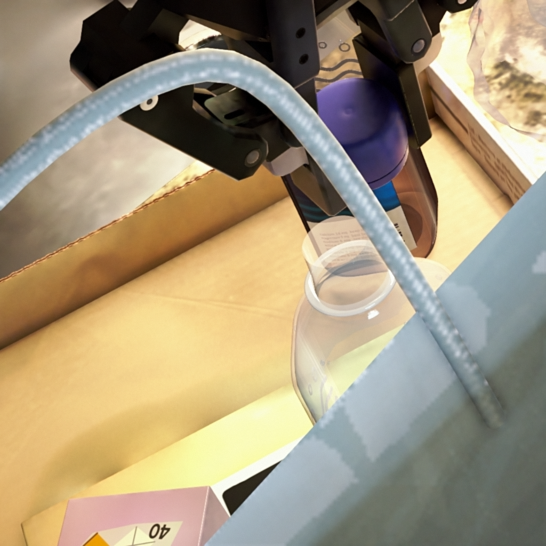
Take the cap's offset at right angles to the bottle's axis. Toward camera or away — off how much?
9.0 mm toward the camera.
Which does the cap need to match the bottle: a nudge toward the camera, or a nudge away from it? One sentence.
It needs a nudge away from the camera.
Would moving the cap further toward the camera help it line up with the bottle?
No
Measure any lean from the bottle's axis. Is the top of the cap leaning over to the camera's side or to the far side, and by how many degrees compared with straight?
To the camera's side, 9 degrees.
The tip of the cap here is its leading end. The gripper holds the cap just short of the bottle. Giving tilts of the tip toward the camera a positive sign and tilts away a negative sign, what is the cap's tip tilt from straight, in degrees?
-9°
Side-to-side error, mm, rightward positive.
18.7 mm
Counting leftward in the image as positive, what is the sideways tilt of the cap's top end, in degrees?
-3°
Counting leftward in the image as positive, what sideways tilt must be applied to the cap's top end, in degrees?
3°
